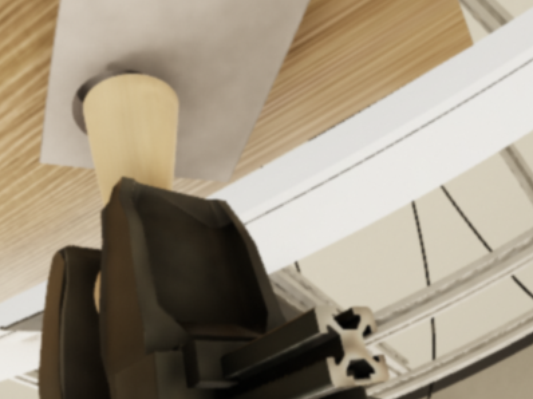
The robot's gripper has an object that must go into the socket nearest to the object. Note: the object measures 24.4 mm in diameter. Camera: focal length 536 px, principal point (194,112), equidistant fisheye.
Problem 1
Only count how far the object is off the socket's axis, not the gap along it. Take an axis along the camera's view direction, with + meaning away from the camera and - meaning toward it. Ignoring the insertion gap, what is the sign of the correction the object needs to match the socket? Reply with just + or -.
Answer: +
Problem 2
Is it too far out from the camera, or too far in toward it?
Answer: Too far in toward the camera, 4.8 mm.
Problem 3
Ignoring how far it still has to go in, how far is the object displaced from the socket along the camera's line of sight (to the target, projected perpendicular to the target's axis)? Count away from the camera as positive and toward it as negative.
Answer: -4.8 mm
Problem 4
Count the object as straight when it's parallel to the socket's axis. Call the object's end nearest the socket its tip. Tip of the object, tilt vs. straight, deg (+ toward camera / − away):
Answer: 9°
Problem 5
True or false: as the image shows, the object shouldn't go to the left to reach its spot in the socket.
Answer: False
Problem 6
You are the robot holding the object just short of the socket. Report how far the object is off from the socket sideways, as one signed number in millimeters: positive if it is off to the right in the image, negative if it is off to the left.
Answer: +2.5 mm
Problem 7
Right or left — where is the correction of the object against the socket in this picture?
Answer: Left
